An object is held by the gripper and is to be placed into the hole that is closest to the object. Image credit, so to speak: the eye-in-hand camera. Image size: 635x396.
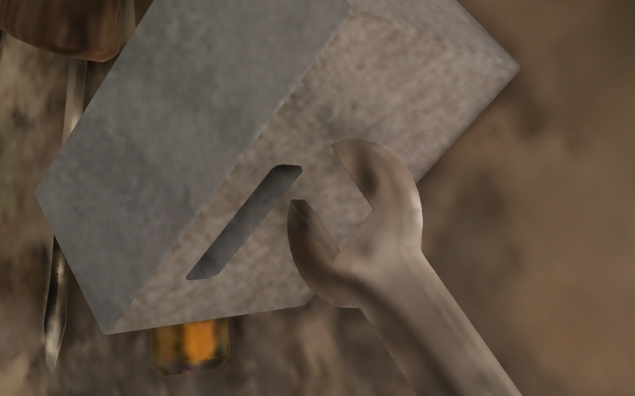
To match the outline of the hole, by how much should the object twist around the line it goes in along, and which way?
Clockwise, 4°.
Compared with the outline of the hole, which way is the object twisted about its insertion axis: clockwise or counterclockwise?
It's twisted counterclockwise.
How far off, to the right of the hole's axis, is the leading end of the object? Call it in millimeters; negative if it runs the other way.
17.4
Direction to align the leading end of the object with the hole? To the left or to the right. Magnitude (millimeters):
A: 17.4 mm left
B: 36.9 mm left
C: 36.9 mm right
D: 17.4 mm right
A
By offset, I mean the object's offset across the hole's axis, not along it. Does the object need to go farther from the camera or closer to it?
Farther from the camera, by 6.1 mm.
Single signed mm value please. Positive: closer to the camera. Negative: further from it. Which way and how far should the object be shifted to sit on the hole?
-6.1
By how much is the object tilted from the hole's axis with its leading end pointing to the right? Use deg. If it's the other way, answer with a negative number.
1
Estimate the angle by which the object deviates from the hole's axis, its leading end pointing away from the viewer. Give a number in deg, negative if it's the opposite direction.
4
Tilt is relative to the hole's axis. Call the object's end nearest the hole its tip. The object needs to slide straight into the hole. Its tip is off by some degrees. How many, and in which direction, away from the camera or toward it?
4 degrees, away from the camera.
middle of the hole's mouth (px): (243, 224)
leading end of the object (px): (317, 172)
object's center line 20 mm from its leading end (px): (373, 252)
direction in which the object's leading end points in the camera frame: [-0.50, -0.69, 0.52]
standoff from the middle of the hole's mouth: 2.9 mm
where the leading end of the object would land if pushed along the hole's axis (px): (310, 161)
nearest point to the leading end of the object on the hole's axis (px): (250, 236)
